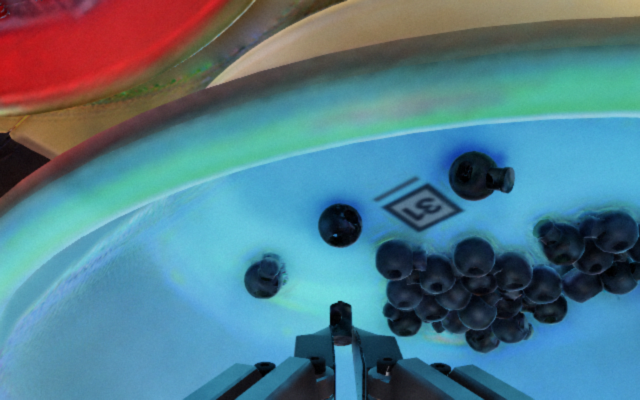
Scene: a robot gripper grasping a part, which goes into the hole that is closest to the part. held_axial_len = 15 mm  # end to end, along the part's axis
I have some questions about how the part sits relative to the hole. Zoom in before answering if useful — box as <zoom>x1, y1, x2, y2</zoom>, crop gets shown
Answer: <zoom>250, 190, 430, 370</zoom>
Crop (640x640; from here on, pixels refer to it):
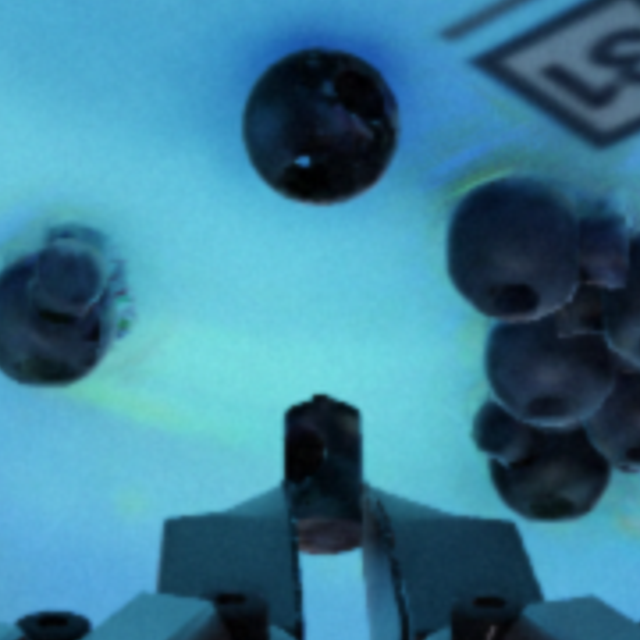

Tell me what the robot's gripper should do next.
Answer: It's lined up and straight, so push it straight in.

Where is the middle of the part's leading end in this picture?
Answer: (321, 399)

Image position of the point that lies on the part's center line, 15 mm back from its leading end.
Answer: (324, 533)

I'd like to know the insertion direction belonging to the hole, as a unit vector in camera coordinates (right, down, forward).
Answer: [0.01, -0.80, 0.60]

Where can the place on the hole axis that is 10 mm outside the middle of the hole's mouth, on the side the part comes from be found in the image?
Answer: (322, 254)

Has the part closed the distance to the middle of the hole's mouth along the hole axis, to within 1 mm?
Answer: no

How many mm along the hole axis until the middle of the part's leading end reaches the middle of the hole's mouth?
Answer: 27.6 mm

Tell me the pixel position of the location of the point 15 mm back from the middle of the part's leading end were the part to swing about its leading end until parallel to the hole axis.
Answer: (323, 532)

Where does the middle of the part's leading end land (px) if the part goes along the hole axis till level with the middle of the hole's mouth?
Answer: (319, 178)

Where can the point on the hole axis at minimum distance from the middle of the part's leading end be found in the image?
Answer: (324, 398)
